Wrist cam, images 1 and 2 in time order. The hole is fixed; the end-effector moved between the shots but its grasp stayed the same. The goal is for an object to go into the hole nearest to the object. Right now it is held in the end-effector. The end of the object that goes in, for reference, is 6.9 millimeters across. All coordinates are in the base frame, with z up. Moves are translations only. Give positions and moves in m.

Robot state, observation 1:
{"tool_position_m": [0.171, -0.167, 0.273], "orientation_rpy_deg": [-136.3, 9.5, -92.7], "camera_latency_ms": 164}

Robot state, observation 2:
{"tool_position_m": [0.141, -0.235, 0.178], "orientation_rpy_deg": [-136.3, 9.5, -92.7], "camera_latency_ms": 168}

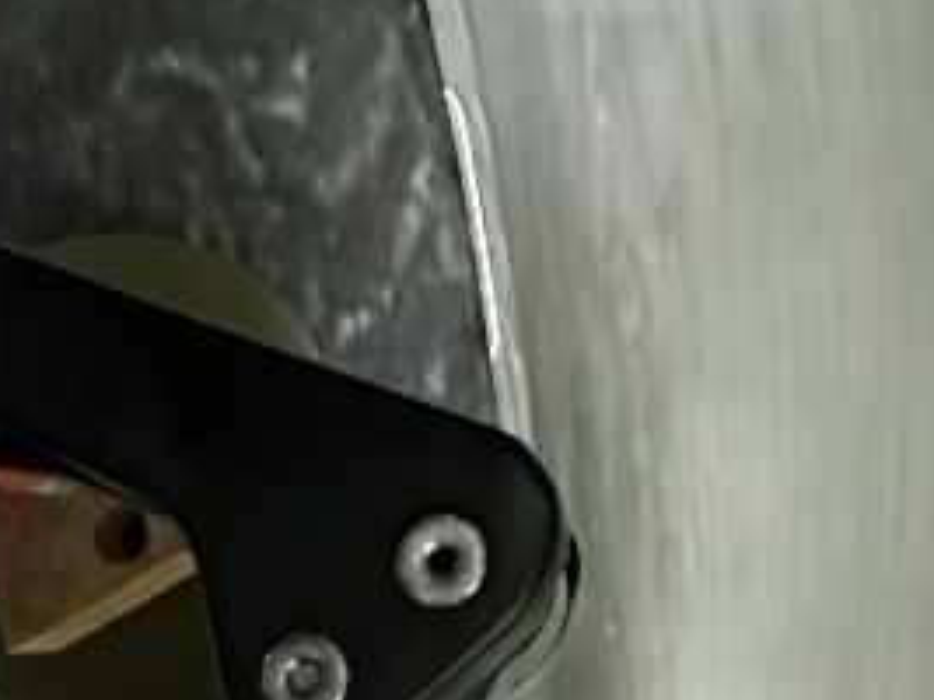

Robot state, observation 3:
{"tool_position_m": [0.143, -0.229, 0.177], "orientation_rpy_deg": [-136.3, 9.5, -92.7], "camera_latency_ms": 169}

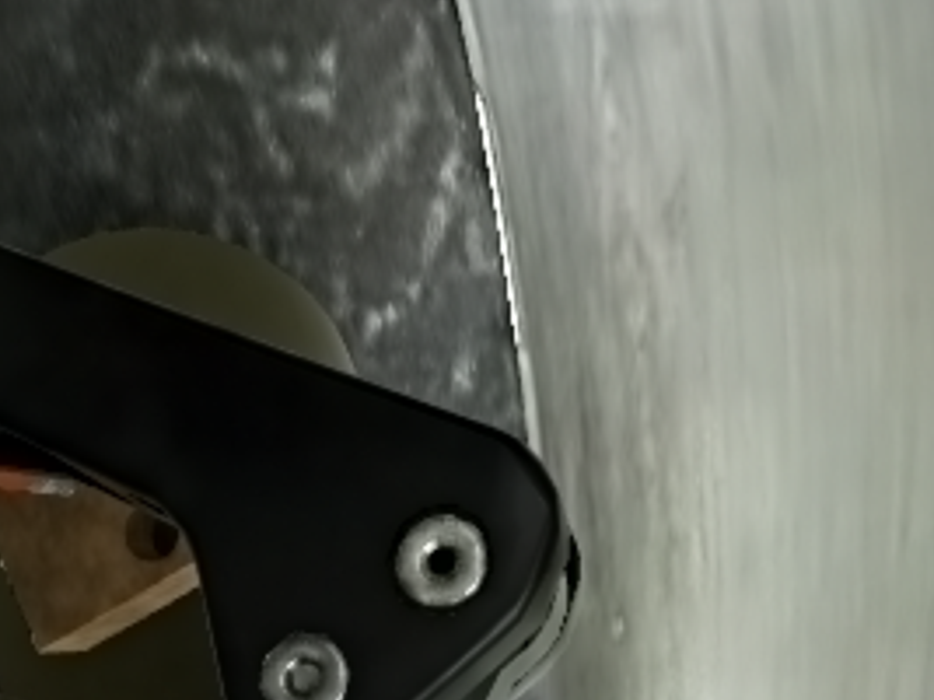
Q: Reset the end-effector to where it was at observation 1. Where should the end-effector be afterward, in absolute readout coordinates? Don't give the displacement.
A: [0.171, -0.167, 0.273]
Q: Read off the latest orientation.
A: [-136.3, 9.5, -92.7]
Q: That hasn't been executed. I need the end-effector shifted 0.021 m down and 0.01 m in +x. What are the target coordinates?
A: [0.153, -0.229, 0.156]
